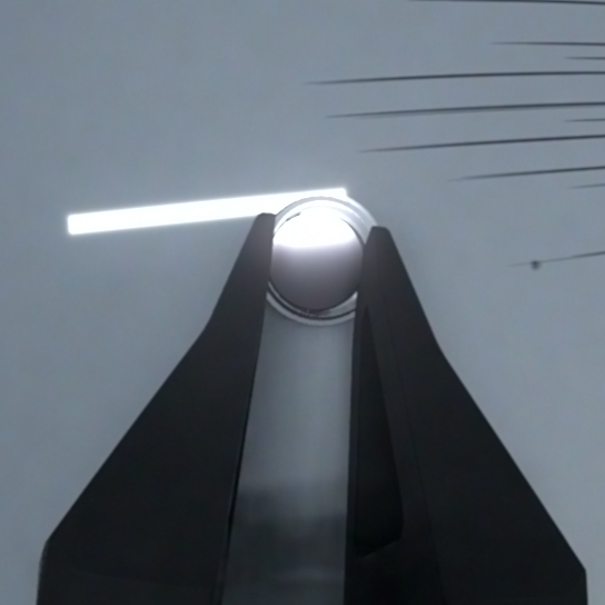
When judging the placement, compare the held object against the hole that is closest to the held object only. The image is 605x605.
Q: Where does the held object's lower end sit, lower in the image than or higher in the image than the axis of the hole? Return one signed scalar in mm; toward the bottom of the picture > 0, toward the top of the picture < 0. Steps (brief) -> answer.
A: Leading end at [314, 262], hole at [323, 255]
Gap along the axis ≈ 3.0 mm
Pushed straight in, it lands at [313, 263]
Its miss has a component of 8.1 px toward the bottom of the picture
Scale that way ≈ 4.76 px/mm
Offset = 8.1 / 4.76 = 1.7 mm
Final answer: 1.7
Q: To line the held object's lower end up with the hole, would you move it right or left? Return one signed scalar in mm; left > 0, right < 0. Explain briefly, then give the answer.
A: Leading end at [314, 262], hole at [323, 255]
Gap along the axis ≈ 3.0 mm
Pushed straight in, it lands at [313, 263]
Its miss has a component of 9.9 px left
Scale that way ≈ 4.75 px/mm
Offset = 9.9 / 4.75 = 2.1 mm
Final answer: -2.1
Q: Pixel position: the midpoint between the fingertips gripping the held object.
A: [320, 236]
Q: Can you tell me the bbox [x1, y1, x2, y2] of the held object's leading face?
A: [266, 214, 363, 311]
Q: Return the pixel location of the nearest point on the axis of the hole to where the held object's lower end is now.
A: [325, 254]
